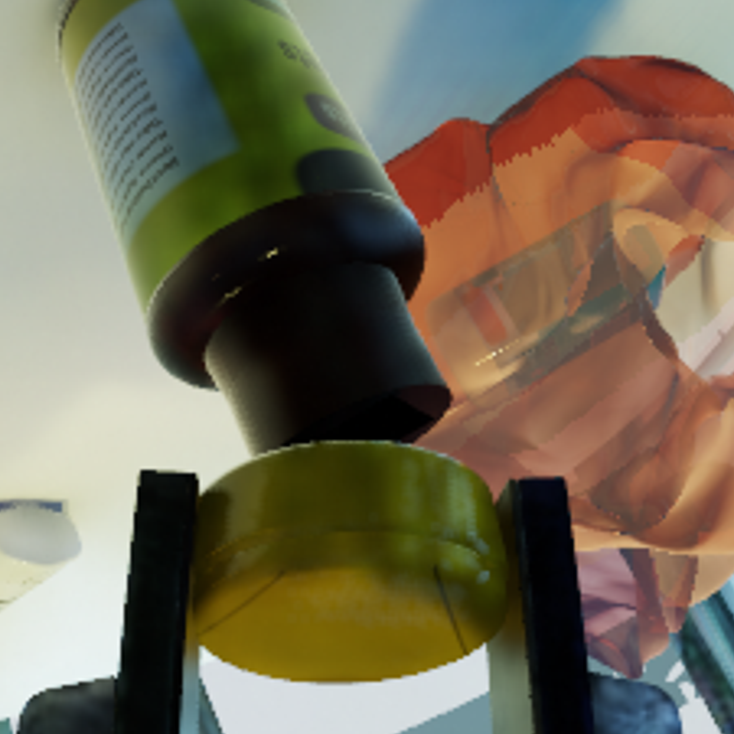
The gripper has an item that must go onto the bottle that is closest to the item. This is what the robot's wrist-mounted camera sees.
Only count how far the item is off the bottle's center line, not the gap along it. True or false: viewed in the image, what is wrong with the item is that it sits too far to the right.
False
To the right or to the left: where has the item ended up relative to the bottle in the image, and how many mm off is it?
To the left, 7 mm
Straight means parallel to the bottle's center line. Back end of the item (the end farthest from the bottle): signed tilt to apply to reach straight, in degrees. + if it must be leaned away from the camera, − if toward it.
18°
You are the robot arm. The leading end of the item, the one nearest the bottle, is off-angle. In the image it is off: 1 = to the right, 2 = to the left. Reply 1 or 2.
1
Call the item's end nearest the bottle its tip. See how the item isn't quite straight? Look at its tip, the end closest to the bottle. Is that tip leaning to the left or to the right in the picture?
Right
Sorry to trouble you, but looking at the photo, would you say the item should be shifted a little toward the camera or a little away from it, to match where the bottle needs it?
away
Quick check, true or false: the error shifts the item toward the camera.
True
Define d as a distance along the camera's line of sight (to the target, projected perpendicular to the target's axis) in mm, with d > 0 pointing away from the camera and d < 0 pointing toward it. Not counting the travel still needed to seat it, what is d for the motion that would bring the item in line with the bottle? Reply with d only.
16
